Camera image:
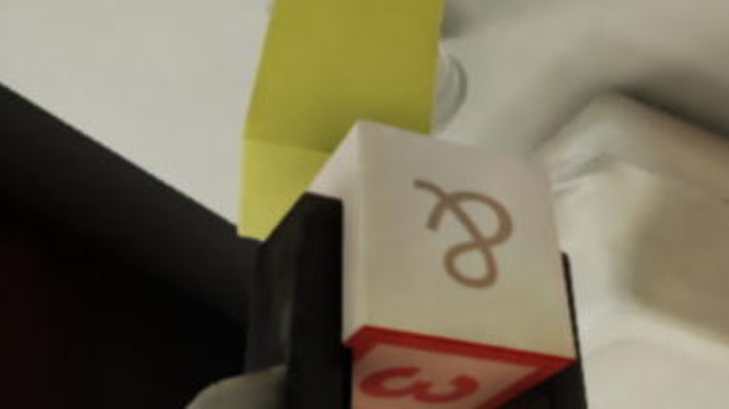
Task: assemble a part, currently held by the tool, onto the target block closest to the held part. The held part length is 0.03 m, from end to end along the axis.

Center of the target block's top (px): x=325, y=205
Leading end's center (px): x=410, y=194
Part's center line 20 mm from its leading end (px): x=416, y=316
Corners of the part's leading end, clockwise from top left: x=358, y=115, x=550, y=164, x=450, y=255, x=280, y=221
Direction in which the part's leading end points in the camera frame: [-0.03, -0.85, 0.52]
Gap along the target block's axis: 4.4 mm
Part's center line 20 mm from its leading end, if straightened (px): x=397, y=313
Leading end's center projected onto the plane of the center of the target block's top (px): x=412, y=170
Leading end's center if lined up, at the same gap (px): x=321, y=228
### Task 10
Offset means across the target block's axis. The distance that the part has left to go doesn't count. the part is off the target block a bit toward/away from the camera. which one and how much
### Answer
toward, 13.0 mm
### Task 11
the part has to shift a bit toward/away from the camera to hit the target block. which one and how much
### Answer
away, 13.0 mm
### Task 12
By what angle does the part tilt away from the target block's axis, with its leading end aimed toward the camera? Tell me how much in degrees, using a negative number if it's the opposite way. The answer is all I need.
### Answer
2
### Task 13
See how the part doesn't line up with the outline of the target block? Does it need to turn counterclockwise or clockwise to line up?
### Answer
counterclockwise
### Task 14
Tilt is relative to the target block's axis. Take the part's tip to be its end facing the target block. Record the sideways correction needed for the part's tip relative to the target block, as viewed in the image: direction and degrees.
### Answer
Right, 8°
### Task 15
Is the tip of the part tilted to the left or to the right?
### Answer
The tip is tilted to the left.
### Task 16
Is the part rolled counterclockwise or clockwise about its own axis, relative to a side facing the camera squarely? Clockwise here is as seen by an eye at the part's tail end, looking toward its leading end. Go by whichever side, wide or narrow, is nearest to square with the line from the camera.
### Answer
Clockwise
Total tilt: 8°
